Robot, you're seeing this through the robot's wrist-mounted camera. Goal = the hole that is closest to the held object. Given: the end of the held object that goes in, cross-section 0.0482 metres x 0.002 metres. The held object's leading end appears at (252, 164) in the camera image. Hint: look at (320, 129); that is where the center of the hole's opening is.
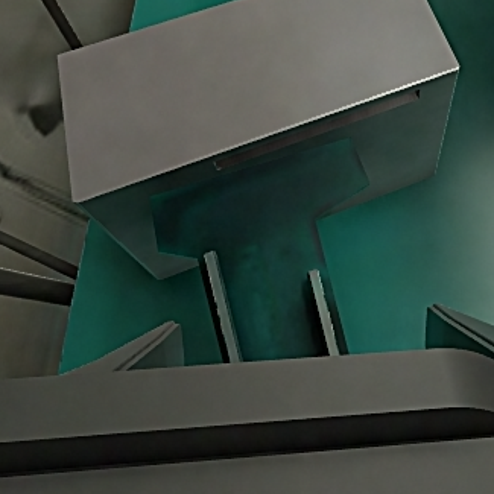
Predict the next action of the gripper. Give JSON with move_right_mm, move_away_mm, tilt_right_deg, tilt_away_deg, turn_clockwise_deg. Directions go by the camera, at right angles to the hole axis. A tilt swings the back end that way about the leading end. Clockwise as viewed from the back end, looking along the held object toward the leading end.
{"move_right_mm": 17.5, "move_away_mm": 2.6, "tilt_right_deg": 1, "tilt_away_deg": -5, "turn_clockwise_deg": -3}
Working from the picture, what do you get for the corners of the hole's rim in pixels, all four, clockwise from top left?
(213, 162), (419, 89), (418, 99), (217, 170)
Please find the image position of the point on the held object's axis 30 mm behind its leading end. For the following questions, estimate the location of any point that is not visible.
(288, 304)
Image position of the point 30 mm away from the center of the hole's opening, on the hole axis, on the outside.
(363, 256)
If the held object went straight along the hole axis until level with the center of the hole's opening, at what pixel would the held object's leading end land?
(248, 150)
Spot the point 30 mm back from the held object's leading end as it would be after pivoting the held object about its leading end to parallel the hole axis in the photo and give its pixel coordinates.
(289, 301)
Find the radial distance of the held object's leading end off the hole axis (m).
0.0177 m
